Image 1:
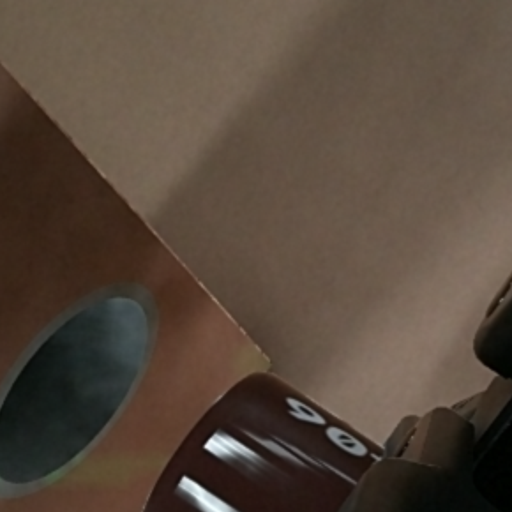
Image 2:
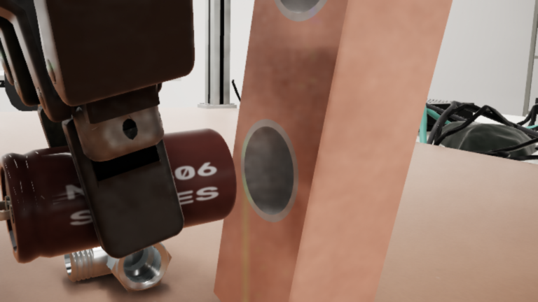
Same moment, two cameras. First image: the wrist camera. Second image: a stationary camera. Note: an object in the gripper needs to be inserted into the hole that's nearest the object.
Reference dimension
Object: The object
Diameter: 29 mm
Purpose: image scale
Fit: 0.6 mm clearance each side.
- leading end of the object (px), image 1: [203, 455]
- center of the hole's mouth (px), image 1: [74, 391]
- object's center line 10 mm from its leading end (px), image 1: [264, 496]
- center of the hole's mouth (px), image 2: [267, 170]
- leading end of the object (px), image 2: [216, 173]
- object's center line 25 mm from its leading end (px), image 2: [139, 186]
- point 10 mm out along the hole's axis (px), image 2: [242, 173]
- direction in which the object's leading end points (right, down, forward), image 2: [0.85, -0.14, 0.51]
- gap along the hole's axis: 2.1 cm
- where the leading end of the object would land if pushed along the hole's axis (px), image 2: [271, 167]
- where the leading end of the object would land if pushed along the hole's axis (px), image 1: [78, 374]

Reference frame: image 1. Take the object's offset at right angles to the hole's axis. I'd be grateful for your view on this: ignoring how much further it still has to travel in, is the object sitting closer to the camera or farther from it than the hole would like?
closer

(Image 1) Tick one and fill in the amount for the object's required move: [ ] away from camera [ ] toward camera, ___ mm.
Away from camera, 2 mm

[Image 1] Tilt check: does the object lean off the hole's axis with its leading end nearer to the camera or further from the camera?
nearer

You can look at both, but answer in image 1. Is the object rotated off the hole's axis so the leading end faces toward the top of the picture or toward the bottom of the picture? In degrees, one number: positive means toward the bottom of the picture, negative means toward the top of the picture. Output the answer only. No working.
-1.1
